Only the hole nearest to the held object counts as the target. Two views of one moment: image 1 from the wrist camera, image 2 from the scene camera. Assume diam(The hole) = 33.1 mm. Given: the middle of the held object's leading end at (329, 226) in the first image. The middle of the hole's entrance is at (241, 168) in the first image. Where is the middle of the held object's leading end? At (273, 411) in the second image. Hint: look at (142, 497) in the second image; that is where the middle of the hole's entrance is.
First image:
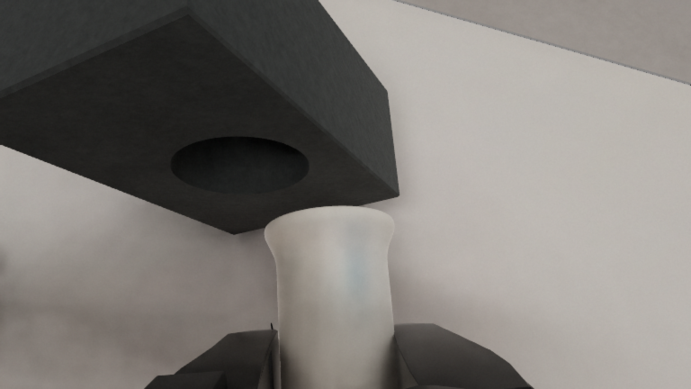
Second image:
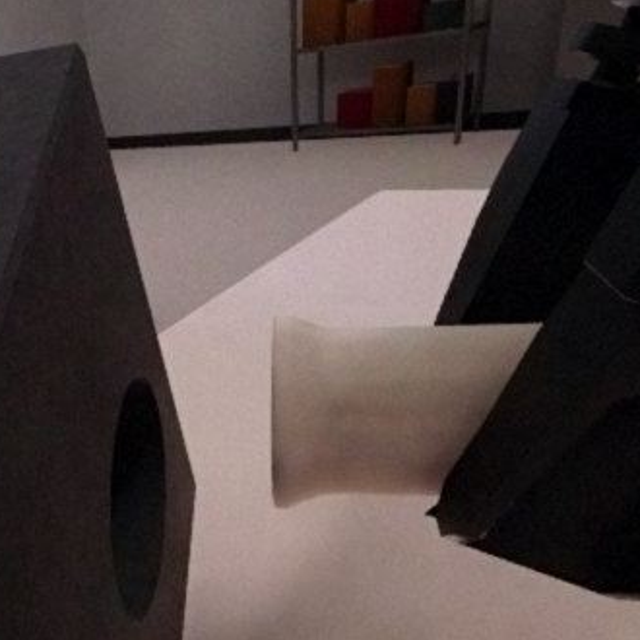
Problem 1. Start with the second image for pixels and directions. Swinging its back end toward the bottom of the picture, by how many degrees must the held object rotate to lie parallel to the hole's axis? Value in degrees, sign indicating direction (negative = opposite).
-1

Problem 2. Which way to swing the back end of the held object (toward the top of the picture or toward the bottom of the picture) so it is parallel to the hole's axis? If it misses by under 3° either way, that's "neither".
neither

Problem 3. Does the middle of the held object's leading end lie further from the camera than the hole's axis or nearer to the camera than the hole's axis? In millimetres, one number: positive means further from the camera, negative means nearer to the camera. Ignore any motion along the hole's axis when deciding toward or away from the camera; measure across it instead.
16

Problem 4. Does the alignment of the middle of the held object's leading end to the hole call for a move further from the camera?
No

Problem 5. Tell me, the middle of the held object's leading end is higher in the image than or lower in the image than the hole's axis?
Higher

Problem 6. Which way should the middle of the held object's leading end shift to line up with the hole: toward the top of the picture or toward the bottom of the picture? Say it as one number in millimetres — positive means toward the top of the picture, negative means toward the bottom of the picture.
-12

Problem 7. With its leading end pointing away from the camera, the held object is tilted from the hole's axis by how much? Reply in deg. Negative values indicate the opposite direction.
-1

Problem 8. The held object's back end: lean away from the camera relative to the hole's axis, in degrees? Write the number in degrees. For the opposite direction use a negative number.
1
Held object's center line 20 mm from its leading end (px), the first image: (335, 314)
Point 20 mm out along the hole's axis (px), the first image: (241, 247)
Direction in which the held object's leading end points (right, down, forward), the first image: [-0.08, -0.93, 0.35]
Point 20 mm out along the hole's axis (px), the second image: (294, 500)
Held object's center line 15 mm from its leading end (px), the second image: (378, 411)
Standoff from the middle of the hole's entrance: 17 mm
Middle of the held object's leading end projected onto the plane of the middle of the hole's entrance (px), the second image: (165, 413)
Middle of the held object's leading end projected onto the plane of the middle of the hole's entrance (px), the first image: (325, 160)

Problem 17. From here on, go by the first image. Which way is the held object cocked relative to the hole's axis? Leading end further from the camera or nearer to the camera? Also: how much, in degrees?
Nearer, 1°

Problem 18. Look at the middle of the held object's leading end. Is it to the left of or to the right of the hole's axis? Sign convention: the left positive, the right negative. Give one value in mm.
-20
